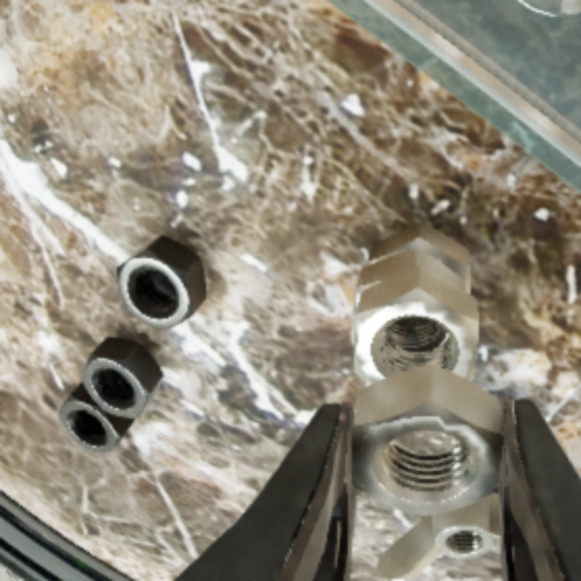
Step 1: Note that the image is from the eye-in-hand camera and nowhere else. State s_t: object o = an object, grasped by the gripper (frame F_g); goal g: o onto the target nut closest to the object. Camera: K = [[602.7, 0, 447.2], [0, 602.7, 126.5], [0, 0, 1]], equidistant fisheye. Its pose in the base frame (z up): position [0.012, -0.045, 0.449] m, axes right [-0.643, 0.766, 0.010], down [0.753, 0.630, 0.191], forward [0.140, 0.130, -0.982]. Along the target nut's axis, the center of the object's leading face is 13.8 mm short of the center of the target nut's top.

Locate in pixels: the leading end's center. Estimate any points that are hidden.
(426, 421)
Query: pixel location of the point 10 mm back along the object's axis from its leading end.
(425, 458)
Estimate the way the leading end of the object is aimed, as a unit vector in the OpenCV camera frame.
[-0.02, -0.20, 0.98]
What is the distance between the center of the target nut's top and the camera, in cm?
11.8 cm
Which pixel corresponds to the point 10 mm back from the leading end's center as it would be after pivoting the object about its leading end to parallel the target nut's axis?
(425, 458)
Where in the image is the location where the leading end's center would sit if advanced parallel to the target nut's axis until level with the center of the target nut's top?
(427, 377)
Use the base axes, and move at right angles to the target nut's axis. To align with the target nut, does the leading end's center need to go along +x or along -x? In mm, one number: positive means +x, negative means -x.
-3
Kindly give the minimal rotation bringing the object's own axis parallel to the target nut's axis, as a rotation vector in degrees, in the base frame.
[1, 0, 0]
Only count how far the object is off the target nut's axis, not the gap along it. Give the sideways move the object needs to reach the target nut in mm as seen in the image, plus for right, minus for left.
-3 mm
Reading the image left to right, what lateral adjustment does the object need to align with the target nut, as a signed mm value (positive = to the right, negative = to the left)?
-3 mm
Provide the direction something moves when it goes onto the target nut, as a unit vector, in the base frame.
[0.00, 0.00, -1.00]
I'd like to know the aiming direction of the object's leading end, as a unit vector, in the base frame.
[-0.01, -0.01, -1.00]
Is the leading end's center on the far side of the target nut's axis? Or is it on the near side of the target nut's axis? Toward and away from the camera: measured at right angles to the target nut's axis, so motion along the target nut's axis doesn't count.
Far side
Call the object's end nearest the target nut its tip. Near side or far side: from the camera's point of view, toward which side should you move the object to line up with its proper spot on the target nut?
Near side
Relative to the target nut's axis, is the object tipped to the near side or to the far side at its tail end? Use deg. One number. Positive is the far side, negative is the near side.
1
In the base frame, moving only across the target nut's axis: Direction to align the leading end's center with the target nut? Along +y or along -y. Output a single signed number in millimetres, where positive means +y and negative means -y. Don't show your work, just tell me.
-6
